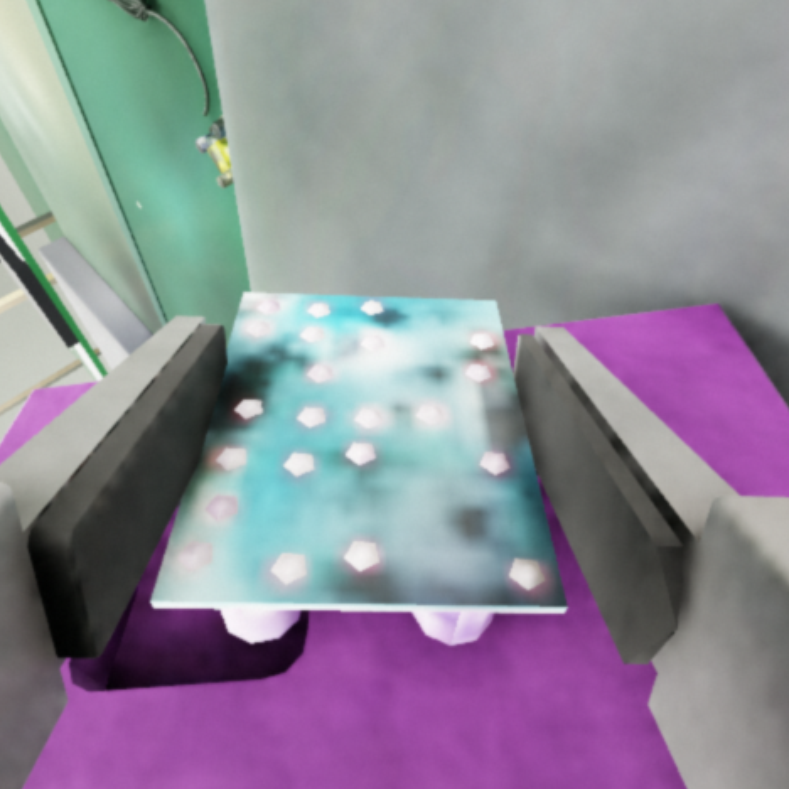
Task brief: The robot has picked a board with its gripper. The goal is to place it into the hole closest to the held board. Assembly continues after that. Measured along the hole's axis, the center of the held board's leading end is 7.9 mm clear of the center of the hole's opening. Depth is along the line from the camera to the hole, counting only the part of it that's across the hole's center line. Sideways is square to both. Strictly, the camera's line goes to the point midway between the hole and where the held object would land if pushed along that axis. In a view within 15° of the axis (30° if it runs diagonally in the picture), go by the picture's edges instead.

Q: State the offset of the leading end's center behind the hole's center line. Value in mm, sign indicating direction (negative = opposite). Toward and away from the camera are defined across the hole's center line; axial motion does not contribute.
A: -14

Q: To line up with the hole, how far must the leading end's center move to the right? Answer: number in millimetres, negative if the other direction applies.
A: -23

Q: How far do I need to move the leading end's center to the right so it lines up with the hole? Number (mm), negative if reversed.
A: -23

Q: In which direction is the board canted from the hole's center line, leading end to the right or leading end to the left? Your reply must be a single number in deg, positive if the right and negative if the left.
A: -11

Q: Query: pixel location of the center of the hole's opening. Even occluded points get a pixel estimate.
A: [215, 527]

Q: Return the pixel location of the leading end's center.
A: [363, 486]

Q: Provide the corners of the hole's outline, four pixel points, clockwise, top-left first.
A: [158, 427], [330, 408], [302, 679], [57, 693]

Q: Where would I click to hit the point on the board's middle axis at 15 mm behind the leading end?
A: [365, 422]

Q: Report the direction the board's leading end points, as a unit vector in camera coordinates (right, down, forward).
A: [-0.04, 0.73, 0.68]

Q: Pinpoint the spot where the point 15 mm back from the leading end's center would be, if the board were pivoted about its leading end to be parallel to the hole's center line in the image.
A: [341, 423]

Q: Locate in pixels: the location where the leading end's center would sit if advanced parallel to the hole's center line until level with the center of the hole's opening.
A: [373, 514]
